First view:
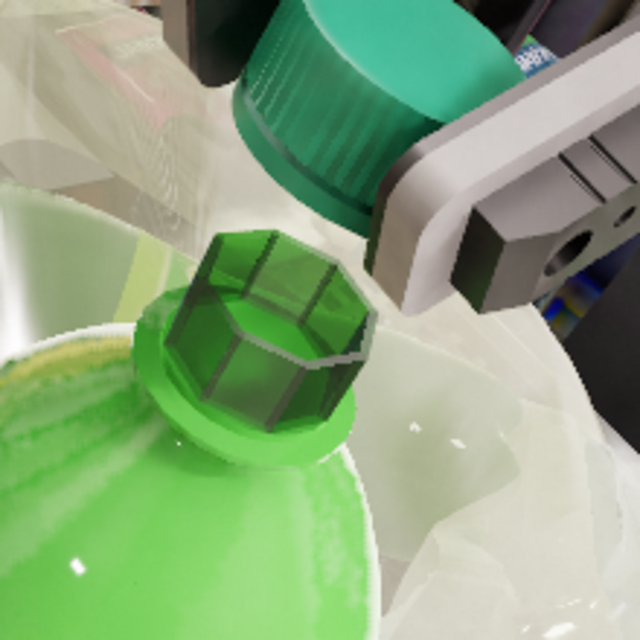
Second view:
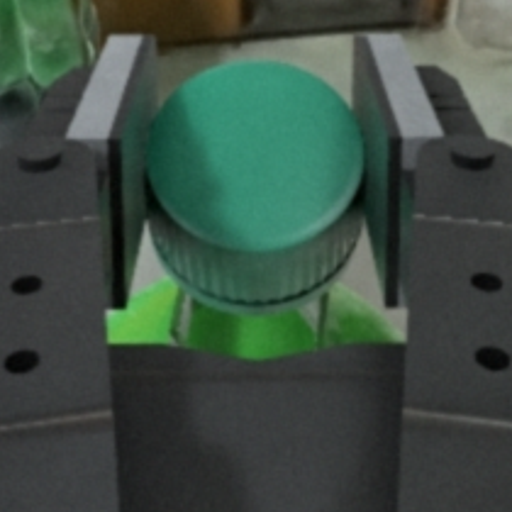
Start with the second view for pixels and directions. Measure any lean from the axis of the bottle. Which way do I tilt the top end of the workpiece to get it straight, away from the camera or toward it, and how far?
Away from the camera, 2 degrees
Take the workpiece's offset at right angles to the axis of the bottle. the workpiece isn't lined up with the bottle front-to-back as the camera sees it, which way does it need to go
forward, toward the camera
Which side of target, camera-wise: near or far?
Far.
